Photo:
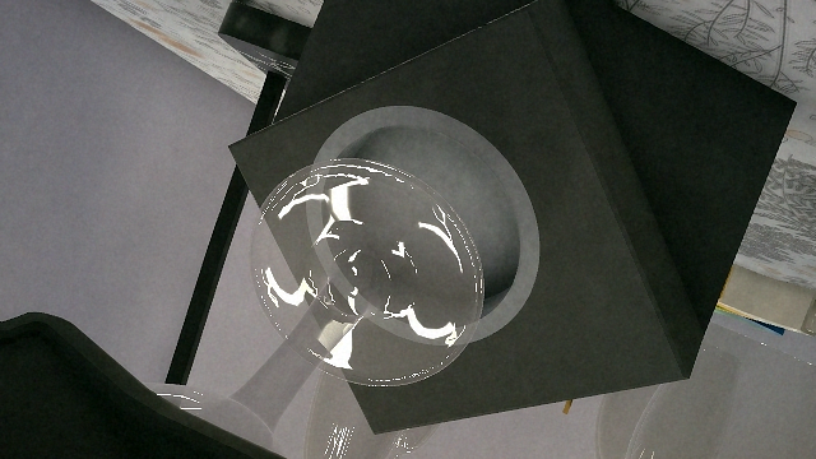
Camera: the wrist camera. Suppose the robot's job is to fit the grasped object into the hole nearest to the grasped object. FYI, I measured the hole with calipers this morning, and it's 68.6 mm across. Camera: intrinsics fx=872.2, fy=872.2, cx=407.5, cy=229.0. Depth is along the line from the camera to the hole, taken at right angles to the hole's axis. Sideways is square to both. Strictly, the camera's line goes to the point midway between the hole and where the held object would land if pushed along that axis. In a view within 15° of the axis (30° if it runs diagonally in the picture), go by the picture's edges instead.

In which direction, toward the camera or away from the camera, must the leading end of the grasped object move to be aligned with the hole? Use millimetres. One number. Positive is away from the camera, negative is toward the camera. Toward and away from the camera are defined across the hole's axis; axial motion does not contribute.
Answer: +5.3
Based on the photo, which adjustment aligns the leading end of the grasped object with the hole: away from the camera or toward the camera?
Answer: away
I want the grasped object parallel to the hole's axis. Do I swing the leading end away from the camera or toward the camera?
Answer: toward
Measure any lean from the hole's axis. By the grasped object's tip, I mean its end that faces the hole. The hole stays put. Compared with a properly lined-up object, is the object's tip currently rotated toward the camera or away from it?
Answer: The tip is rotated 8.0° away from the camera.
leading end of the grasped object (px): [364, 275]
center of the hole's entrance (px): [415, 231]
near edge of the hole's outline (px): [489, 167]
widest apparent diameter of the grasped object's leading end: 247 px
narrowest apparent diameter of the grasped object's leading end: 209 px
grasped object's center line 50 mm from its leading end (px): [289, 368]
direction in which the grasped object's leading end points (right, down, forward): [0.29, -0.37, 0.89]
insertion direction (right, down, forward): [0.44, -0.37, 0.82]
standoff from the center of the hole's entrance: 39.8 mm
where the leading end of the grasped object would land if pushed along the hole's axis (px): [425, 221]
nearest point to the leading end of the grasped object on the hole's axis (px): [353, 285]
